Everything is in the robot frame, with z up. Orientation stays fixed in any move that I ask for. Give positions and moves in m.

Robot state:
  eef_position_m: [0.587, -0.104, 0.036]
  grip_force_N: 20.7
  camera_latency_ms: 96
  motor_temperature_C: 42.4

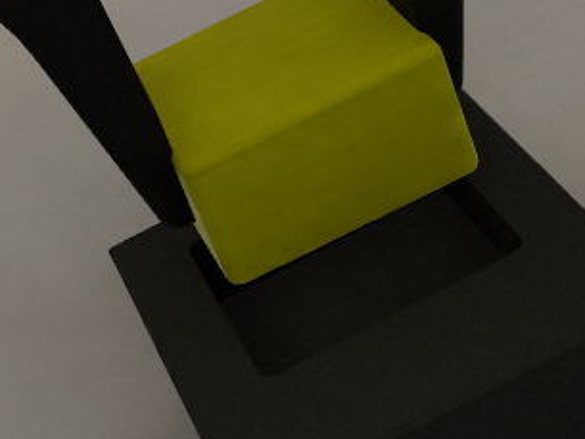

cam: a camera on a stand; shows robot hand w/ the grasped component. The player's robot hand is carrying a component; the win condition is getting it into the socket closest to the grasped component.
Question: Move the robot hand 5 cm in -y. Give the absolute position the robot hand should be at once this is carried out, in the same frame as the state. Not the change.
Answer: [0.587, -0.154, 0.036]
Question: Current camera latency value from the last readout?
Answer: 96 ms
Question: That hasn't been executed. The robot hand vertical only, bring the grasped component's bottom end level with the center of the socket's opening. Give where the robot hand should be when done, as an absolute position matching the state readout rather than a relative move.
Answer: [0.587, -0.104, 0.028]
